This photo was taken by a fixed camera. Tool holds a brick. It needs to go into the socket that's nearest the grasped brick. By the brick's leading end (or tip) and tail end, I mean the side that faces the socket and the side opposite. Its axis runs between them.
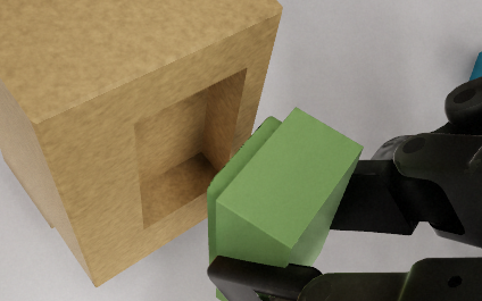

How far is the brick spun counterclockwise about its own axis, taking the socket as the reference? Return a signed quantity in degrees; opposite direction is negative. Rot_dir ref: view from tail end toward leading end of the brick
1

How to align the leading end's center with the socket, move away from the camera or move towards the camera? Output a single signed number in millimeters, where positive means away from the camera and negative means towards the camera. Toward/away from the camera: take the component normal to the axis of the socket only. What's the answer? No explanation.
5

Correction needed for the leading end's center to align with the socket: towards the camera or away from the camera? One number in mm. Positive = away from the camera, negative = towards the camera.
5

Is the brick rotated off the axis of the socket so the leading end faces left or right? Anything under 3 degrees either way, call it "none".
Left

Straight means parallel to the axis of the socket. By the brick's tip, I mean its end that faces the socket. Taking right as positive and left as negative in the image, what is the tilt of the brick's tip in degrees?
-18°
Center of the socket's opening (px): (189, 158)
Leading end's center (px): (237, 204)
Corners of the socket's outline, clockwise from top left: (133, 123), (247, 67), (224, 180), (143, 229)
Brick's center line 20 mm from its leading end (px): (297, 243)
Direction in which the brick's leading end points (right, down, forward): [-0.84, -0.51, 0.17]
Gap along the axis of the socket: 21 mm
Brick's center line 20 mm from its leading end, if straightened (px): (281, 260)
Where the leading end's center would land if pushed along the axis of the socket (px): (192, 148)
